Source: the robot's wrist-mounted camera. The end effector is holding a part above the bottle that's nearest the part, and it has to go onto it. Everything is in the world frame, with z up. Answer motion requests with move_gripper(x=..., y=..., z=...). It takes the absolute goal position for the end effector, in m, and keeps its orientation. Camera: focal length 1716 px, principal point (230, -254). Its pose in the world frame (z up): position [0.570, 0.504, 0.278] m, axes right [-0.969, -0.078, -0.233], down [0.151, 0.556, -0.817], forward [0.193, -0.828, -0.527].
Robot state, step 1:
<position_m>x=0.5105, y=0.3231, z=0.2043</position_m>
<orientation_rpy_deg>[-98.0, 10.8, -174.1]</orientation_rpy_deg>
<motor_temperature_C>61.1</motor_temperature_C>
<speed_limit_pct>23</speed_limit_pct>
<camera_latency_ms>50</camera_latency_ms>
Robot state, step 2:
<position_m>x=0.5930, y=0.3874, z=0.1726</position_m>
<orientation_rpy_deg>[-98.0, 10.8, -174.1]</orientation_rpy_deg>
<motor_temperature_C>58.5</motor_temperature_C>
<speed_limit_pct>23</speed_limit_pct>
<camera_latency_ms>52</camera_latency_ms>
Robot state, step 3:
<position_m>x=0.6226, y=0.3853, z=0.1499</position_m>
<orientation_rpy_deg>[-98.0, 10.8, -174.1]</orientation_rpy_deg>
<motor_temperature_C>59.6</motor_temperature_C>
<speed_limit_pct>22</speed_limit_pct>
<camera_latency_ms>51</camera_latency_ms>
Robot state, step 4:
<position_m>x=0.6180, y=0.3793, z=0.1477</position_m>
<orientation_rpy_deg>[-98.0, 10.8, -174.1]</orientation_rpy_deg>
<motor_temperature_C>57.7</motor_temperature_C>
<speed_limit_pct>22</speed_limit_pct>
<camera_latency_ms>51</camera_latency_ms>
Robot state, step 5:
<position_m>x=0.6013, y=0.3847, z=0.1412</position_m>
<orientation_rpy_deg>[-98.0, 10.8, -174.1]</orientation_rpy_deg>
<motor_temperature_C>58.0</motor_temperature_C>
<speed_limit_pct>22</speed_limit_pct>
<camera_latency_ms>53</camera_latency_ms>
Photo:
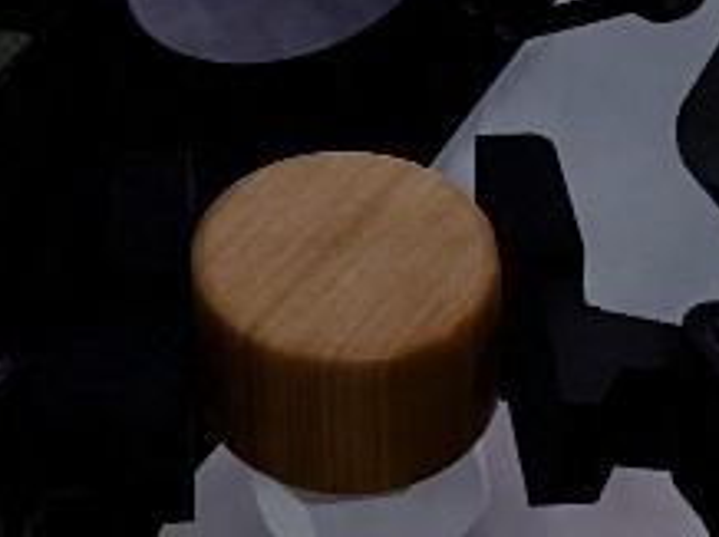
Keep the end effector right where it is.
move_gripper(x=0.6013, y=0.3847, z=0.1412)
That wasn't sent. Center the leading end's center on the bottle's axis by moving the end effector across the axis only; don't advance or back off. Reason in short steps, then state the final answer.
Now at x=0.6013, y=0.3847, z=0.1412
Move by x=0.0003, y=-0.0002, z=0.0000
x: 0.6013 + 0.0003 = 0.6016
y: 0.3847 - 0.0002 = 0.3845
z: 0.1412 + 0.0000 = 0.1412
Answer: move_gripper(x=0.6016, y=0.3845, z=0.1412)
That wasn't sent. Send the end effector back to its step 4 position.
move_gripper(x=0.6180, y=0.3793, z=0.1477)
